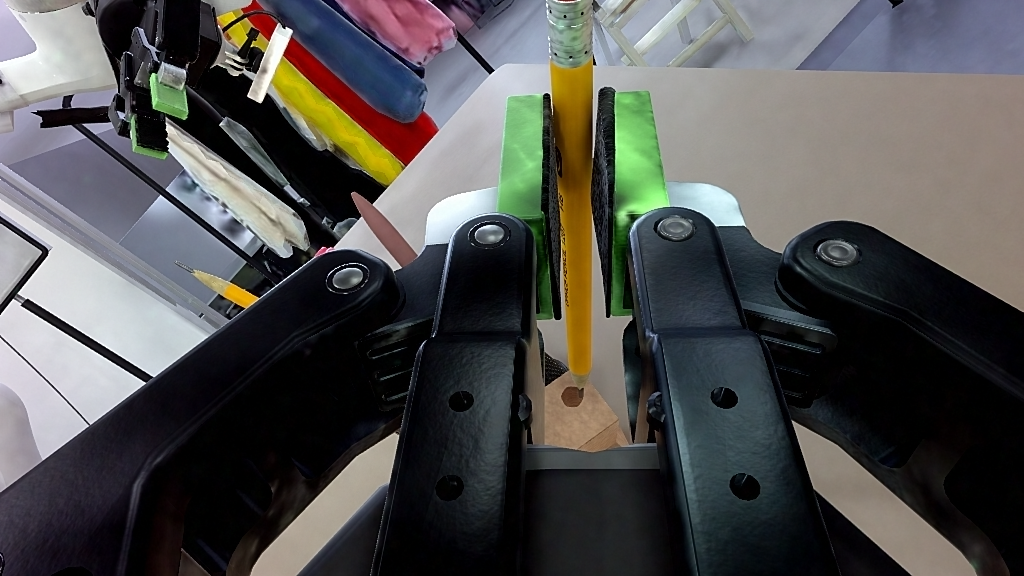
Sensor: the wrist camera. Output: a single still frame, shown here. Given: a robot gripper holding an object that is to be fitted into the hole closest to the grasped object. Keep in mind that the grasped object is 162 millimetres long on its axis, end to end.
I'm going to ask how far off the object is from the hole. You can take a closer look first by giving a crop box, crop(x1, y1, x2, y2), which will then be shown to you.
crop(510, 330, 610, 430)
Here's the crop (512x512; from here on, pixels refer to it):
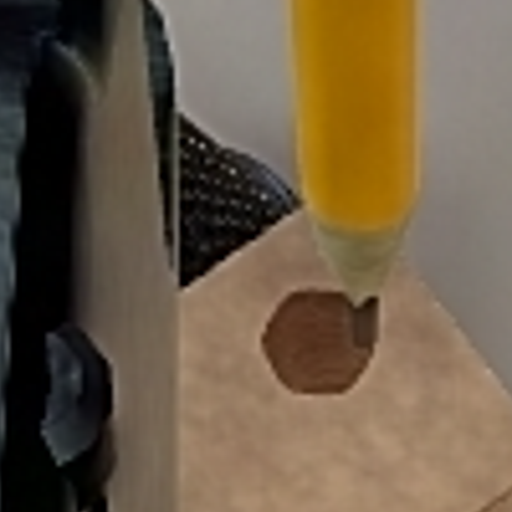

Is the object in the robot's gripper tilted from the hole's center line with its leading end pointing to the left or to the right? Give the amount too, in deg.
1° left

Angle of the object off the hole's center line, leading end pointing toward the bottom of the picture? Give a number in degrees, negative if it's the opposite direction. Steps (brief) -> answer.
Leading end at (364, 344)
30 mm back along its center line: (358, 153)
If it were straight, that would be at (353, 222)
The difference has a component of 70.6 px toward the top of the picture
At about 15.42 px/mm, that's 70.6 / 15.42 = 4.6 mm
Its rear end leans asin(4.6 / 30) = 9° that way, so its leading end points toward the bottom of the picture
So: 9

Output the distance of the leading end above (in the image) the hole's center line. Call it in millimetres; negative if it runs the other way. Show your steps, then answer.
Leading end at (364, 344), hole at (318, 341)
Gap along the axis ≈ 5.5 mm
Pushed straight in, it lands at (365, 363)
Its miss has a component of 22.7 px toward the bottom of the picture
Scale that way ≈ 13.63 px/mm
Offset = 22.7 / 13.63 = 1.7 mm
So: -1.7
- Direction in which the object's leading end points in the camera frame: [0.10, 0.54, 0.83]
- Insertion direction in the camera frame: [0.12, 0.41, 0.90]
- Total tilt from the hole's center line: 9°
